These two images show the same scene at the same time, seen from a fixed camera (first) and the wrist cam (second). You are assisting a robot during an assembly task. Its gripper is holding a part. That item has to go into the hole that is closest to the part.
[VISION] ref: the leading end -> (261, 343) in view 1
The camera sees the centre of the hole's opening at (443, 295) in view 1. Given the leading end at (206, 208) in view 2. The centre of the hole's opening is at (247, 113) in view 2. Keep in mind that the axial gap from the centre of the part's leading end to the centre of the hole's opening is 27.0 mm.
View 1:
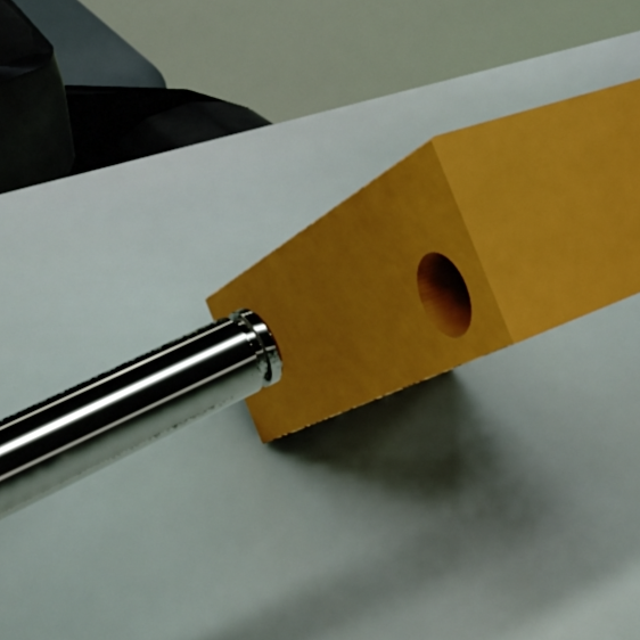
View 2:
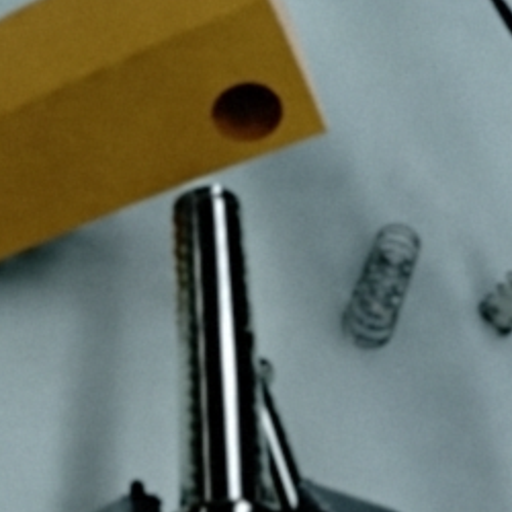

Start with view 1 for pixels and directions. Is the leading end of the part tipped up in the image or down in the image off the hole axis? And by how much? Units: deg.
Up, 6°
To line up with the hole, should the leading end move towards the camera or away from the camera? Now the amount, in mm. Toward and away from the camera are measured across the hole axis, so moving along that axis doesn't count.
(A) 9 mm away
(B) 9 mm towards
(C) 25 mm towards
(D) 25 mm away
B
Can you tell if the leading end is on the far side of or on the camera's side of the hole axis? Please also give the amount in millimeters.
Far side, 9 mm
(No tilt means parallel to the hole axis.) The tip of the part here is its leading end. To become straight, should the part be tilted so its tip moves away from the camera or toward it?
It should be tilted so its tip moves away from the camera.
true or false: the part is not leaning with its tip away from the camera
true
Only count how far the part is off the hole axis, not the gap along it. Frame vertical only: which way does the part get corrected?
Toward the bottom
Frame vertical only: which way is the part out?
Toward the top
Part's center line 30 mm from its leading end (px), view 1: (73, 434)
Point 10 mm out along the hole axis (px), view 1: (390, 314)
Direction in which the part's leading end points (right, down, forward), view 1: [0.75, -0.39, 0.53]
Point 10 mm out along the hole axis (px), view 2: (252, 143)
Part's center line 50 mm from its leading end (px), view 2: (224, 489)
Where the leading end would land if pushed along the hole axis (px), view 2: (198, 118)
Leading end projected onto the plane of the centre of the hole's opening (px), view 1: (409, 290)
